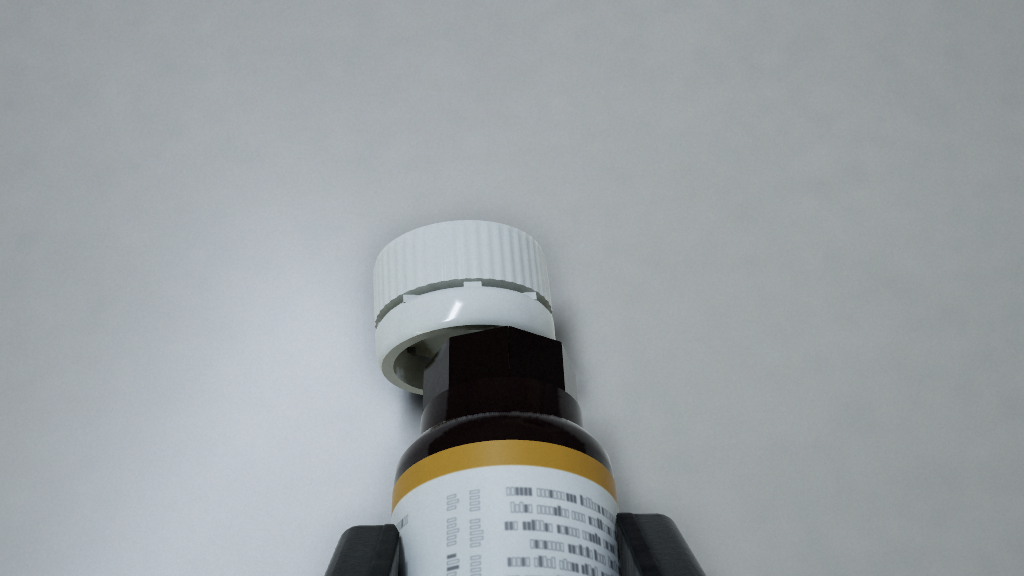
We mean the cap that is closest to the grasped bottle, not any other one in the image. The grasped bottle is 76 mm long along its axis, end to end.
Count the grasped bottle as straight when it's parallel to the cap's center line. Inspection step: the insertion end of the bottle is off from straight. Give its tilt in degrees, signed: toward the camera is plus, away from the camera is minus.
-10°

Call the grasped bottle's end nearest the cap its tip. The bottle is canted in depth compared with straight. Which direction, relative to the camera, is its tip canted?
Away from the camera

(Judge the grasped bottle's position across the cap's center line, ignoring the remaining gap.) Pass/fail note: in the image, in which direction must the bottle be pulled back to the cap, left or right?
Left

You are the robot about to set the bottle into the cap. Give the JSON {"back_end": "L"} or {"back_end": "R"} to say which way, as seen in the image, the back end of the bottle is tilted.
{"back_end": "L"}

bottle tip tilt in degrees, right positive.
3

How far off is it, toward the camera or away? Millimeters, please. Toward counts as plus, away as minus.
+6.5 mm

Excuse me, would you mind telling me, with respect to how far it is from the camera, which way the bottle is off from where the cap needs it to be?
Too near the camera

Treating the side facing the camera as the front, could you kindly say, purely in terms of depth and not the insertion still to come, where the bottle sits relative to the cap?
In front of it
